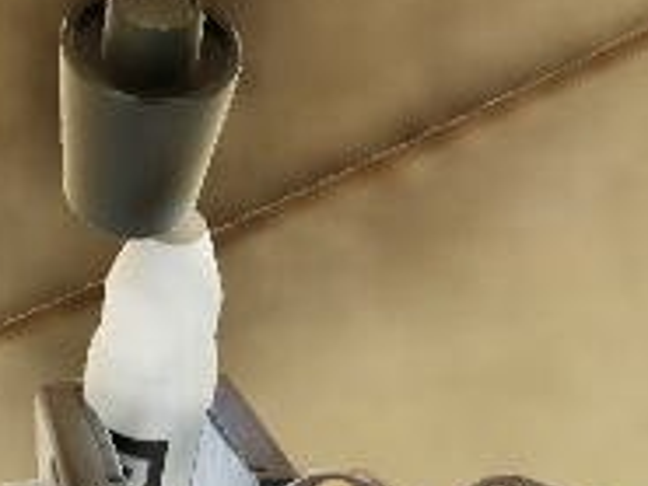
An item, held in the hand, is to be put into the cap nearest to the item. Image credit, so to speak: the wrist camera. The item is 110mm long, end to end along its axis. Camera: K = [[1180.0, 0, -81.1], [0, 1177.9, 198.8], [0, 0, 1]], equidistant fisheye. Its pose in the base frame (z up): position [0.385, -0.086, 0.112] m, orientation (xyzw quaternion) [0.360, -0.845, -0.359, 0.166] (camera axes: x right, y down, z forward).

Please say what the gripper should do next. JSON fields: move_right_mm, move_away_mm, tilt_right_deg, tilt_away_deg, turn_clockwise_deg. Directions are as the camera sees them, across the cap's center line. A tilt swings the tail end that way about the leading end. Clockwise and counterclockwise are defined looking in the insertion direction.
{"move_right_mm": -5.7, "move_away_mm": 0.2, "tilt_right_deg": -2, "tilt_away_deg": 10, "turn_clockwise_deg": 0}
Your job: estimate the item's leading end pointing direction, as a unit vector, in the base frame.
[0.73, -0.67, -0.17]
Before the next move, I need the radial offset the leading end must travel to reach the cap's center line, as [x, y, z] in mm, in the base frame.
[3.7, 4.1, -1.8]
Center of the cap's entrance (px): (129, 190)
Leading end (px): (173, 224)
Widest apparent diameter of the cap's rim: 126 px
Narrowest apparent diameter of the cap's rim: 91 px
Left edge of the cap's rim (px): (67, 179)
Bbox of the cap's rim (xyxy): [66, 146, 192, 238]
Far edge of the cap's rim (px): (138, 147)
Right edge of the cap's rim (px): (192, 201)
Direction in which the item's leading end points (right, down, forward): [-0.02, -0.80, -0.60]
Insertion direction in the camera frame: [-0.02, -0.68, -0.73]
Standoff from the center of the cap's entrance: 4.2 mm
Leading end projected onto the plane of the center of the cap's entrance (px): (178, 200)
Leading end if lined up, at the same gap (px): (126, 214)
